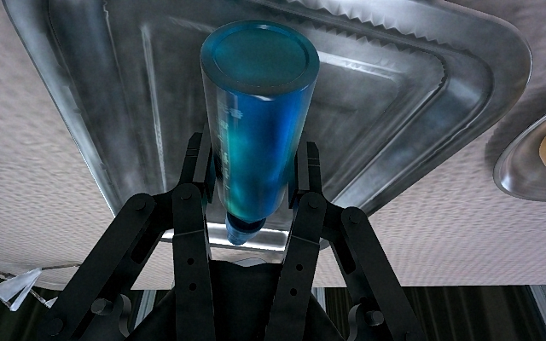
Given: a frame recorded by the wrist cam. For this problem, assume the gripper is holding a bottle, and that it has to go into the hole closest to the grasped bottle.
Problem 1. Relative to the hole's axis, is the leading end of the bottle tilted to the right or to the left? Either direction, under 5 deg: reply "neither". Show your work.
Leading end at (250, 207)
50 mm back along its center line: (253, 168)
If it were straight, that would be at (266, 170)
The difference has a component of 13.1 px to the left
At about 1.85 px/mm, that's 13.1 / 1.85 = 7.1 mm
Its rear end leans asin(7.1 / 50) = 8° that way, so its leading end points to the right
=> right

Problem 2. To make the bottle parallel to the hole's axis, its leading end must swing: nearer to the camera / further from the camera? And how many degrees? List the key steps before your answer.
If it were straight, the bottle would be seen about 26° from end-on
It's seen about 24° from end-on
Its rear end leans 26 - 24 = 2° nearer to the camera, so its leading end points further from the camera
=> nearer, 2 deg

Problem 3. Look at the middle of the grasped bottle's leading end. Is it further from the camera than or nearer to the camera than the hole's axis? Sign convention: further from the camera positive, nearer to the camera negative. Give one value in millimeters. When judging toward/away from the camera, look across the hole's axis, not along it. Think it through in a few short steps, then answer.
Leading end at (250, 207), hole at (247, 214)
Gap along the axis ≈ 12.0 mm
Pushed straight in, it lands at (247, 214)
Its miss has a component of 0.2 px nearer to the camera
Scale that way ≈ 1.28 px/mm
Offset = 0.2 / 1.28 = 0.2 mm
=> -0.2

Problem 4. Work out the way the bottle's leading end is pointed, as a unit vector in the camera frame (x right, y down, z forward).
[-0.09, 0.52, 0.85]

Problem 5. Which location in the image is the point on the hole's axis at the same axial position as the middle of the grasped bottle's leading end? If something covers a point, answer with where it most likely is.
(250, 207)
